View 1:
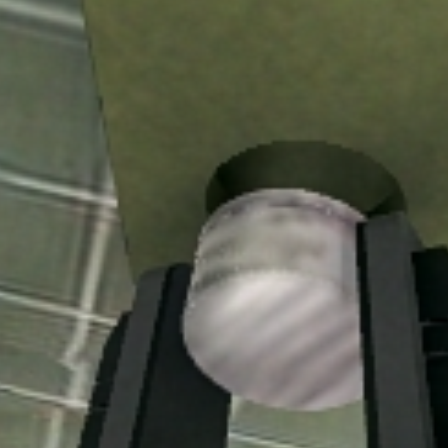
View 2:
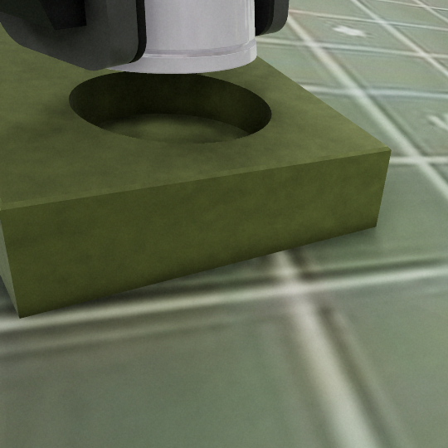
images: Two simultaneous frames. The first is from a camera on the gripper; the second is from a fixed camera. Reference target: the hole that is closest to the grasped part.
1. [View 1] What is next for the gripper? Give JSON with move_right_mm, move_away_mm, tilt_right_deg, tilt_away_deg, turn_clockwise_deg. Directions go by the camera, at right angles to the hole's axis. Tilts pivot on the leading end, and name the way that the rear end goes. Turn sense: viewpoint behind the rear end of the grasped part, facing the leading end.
{"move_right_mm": 1.6, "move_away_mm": 0.1, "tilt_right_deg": 3, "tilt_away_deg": 7, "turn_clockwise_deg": 0}
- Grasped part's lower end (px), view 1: (293, 258)
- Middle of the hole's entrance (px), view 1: (304, 209)
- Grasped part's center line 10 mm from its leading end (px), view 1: (288, 312)
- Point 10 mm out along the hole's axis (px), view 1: (303, 261)
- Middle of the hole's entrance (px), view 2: (176, 103)
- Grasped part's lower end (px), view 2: (166, 51)
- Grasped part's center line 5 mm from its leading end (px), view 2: (163, 22)
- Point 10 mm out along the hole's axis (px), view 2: (175, 50)
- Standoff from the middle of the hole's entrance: 10 mm
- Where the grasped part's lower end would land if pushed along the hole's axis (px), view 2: (167, 103)
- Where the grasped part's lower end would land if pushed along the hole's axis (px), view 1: (294, 208)
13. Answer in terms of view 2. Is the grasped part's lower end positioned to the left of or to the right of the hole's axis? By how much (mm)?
2 mm left
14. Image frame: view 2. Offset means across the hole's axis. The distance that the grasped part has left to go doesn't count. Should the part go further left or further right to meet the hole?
right
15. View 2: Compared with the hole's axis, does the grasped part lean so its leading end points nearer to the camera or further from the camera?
Nearer
